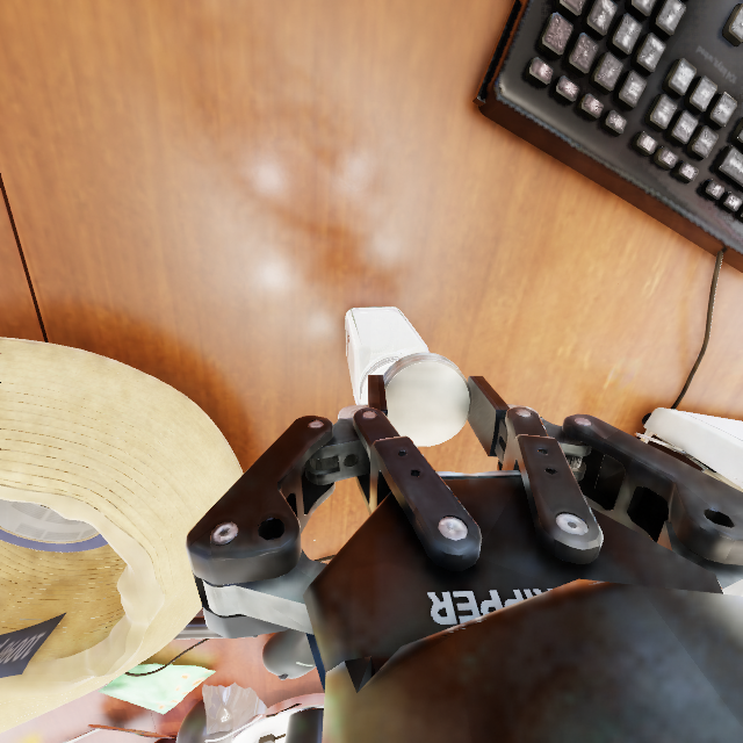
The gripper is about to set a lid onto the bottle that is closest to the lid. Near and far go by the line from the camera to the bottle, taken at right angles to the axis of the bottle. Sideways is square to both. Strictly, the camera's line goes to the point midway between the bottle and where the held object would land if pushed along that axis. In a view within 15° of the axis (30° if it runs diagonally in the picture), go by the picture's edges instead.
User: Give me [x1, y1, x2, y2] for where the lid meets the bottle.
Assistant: [280, 300, 490, 510]
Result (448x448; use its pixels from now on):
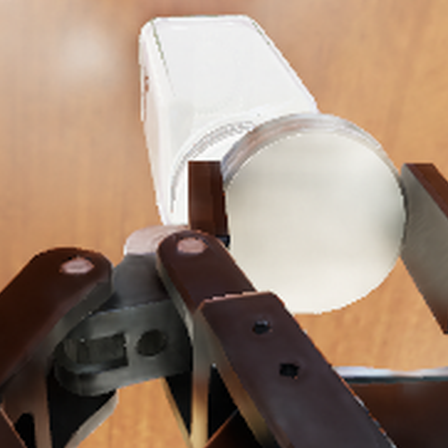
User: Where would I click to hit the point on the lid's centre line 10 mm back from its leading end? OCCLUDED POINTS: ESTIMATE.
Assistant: (310,221)
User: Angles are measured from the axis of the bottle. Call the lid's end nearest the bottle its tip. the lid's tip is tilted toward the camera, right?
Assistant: no
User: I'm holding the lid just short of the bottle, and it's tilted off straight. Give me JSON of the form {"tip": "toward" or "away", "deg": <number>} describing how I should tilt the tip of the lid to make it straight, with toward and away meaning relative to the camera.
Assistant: {"tip": "toward", "deg": 12}
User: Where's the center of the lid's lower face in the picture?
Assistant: (302,206)
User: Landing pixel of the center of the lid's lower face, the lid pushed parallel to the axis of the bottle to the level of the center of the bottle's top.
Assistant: (296,195)
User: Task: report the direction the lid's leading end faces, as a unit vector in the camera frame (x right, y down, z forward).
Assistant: [-0.04, -0.25, 0.97]
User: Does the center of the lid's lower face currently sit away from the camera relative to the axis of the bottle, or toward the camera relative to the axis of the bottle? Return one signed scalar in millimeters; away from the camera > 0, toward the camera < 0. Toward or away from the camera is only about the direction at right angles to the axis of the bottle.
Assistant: 0
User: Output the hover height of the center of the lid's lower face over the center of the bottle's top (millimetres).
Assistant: 5 mm
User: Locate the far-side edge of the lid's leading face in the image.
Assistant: (339,287)
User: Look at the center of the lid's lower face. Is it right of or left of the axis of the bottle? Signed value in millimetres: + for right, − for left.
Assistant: 10
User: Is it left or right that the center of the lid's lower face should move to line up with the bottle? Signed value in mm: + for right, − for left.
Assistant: -10
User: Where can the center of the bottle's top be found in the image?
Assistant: (258,214)
